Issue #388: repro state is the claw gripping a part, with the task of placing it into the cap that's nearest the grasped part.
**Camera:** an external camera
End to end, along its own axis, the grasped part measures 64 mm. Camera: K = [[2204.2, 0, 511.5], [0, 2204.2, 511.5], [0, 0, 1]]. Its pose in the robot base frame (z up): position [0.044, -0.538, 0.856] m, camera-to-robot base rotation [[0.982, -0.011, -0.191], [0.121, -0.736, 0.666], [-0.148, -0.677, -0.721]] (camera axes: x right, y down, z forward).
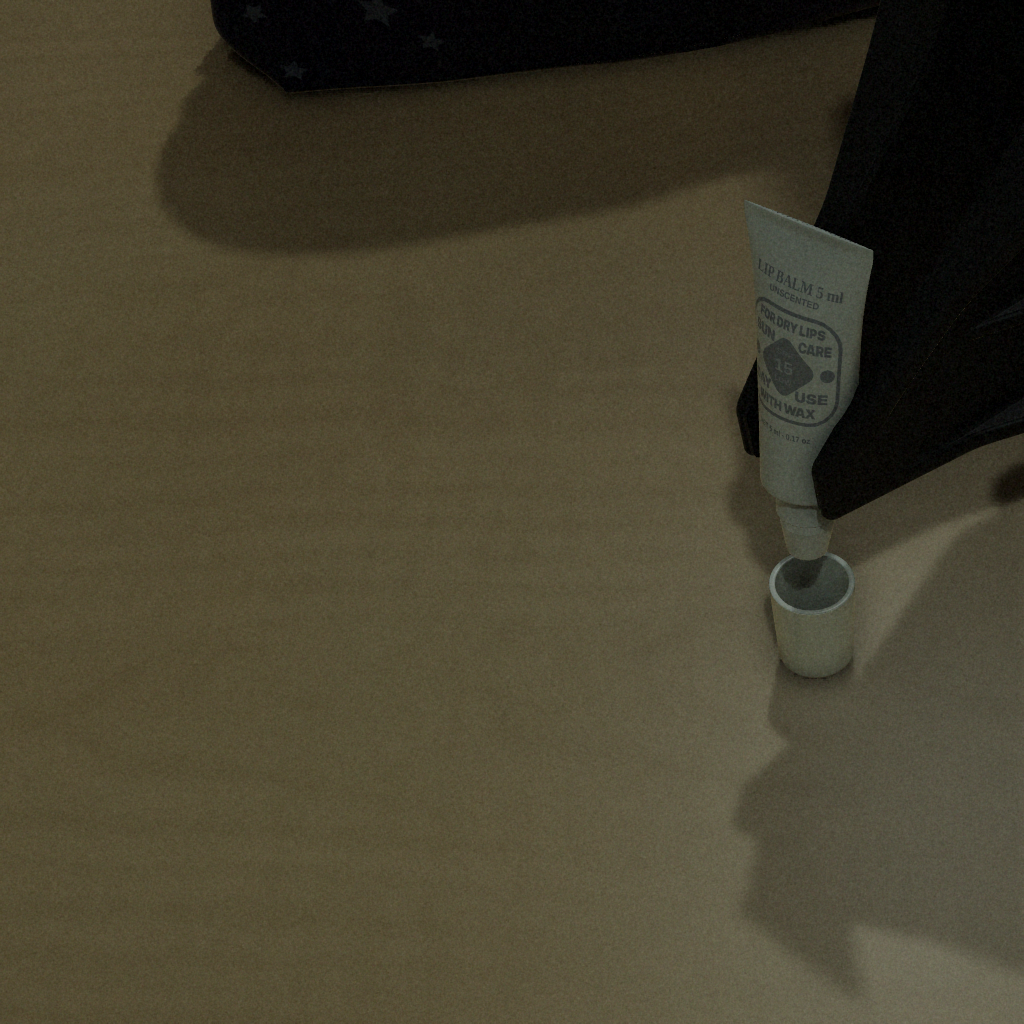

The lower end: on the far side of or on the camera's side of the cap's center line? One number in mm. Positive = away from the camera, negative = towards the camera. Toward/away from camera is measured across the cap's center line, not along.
-5.5

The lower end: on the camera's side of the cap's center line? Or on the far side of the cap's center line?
camera's side

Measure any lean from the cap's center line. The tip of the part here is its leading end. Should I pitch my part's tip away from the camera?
Yes.

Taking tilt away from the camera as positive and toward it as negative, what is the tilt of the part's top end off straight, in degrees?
+8.4°

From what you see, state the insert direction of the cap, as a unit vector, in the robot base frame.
[0.00, 0.00, -1.00]

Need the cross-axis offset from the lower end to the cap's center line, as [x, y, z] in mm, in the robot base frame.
[-0.1, 5.5, 0.0]

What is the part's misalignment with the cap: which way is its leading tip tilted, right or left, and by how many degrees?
Left, 3.5 degrees

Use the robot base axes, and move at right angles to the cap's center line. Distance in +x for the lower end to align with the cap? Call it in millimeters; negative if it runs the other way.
-0.1

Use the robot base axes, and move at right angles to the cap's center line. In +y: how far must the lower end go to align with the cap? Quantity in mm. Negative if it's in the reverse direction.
+5.5

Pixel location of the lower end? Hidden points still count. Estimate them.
(807, 549)

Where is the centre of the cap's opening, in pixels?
(811, 582)

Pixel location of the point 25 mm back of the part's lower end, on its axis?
(807, 431)

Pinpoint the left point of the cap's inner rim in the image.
(774, 584)

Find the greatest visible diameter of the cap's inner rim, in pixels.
74

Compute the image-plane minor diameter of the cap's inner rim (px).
55

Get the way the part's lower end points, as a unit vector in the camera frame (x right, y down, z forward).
[0.08, 0.78, 0.62]

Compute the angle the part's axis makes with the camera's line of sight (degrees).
50.3

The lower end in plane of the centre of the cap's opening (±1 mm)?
no

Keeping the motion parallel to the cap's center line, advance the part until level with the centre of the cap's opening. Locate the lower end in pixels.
(811, 605)

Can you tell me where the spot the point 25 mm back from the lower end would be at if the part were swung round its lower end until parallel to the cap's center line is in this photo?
(799, 446)

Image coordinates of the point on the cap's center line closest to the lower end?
(807, 525)
